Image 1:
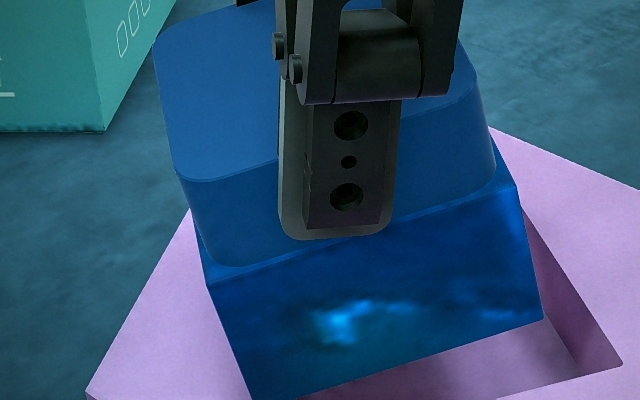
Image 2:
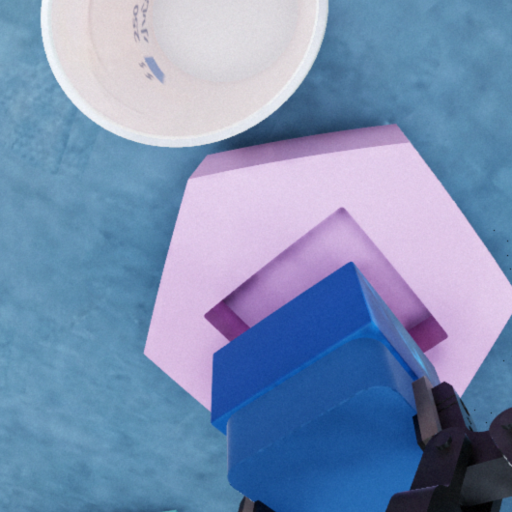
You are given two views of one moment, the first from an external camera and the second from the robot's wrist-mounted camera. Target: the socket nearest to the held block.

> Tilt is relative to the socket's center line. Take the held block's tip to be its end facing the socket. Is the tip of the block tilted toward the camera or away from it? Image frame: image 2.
toward
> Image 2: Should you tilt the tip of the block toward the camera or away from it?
away
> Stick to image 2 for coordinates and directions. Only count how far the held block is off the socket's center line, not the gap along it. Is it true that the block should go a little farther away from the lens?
No
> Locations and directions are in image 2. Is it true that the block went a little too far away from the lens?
Yes
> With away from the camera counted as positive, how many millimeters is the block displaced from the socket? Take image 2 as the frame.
12 mm
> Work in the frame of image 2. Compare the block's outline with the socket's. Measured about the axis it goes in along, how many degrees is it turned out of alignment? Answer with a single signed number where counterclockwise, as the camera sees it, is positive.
-3.9 degrees
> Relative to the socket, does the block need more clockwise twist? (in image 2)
No.
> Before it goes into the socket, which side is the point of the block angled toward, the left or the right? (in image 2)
It's angled toward the left.
